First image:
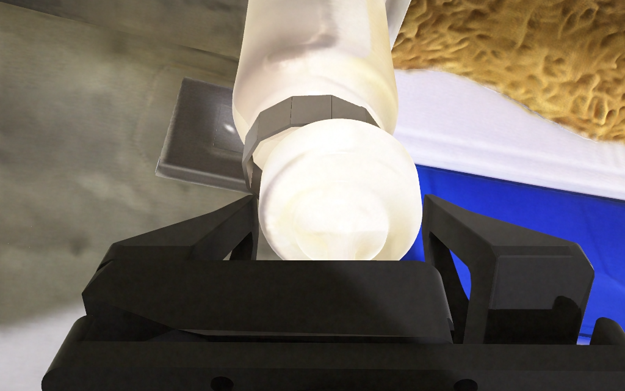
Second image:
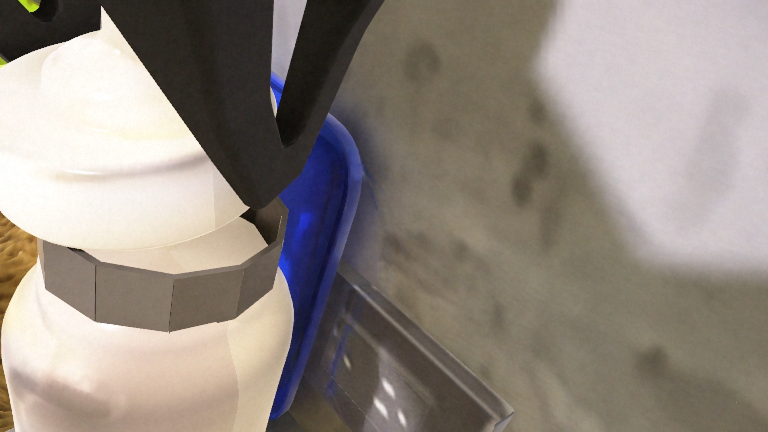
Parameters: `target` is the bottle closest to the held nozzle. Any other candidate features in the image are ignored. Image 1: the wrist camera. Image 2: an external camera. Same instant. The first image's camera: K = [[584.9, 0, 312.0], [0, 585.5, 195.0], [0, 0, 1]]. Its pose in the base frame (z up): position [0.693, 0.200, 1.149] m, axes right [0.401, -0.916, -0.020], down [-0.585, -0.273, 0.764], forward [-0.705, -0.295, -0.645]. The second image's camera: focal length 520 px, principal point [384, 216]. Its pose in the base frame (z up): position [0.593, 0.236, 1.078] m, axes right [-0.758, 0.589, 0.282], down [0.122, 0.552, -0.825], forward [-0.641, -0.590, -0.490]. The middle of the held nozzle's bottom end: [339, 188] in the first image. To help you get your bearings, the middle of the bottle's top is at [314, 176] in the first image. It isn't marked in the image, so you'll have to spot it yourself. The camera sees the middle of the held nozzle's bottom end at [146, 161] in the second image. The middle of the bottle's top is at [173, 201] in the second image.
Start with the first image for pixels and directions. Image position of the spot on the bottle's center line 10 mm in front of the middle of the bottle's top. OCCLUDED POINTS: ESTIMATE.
[313, 198]

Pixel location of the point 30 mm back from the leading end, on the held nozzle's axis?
[341, 250]

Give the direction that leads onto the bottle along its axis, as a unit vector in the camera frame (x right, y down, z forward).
[0.02, -0.76, 0.65]

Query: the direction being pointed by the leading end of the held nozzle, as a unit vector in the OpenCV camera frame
[0.03, -0.63, 0.77]

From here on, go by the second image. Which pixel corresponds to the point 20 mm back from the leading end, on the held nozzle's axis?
[136, 76]

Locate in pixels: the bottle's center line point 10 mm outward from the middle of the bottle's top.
[178, 161]

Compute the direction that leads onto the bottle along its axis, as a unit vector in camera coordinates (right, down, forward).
[-0.28, 0.82, 0.49]

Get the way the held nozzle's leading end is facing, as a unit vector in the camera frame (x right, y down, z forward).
[-0.20, 0.75, 0.63]

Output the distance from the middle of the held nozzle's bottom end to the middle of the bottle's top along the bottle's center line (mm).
5.5 mm

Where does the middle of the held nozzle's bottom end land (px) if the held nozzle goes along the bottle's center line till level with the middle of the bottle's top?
[145, 183]

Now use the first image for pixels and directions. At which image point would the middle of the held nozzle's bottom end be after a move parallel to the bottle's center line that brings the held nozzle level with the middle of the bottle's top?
[339, 176]

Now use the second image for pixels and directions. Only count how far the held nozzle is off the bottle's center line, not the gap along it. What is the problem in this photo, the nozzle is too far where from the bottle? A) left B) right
A

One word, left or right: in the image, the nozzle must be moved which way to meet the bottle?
right

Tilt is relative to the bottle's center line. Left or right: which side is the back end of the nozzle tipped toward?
Left

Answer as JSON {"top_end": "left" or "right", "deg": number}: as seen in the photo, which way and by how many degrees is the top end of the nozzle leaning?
{"top_end": "left", "deg": 7}

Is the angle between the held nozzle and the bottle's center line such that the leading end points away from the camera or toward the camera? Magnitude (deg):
away, 8 deg

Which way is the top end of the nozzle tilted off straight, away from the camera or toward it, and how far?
Toward the camera, 8 degrees

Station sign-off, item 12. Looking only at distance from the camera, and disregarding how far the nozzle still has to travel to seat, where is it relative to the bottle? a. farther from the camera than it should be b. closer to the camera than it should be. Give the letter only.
a

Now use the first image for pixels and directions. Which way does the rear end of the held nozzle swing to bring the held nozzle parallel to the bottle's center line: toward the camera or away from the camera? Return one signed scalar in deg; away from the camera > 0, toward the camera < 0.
11

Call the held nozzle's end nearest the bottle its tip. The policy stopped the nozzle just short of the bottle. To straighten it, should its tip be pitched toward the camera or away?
Its tip should be pitched toward the camera.
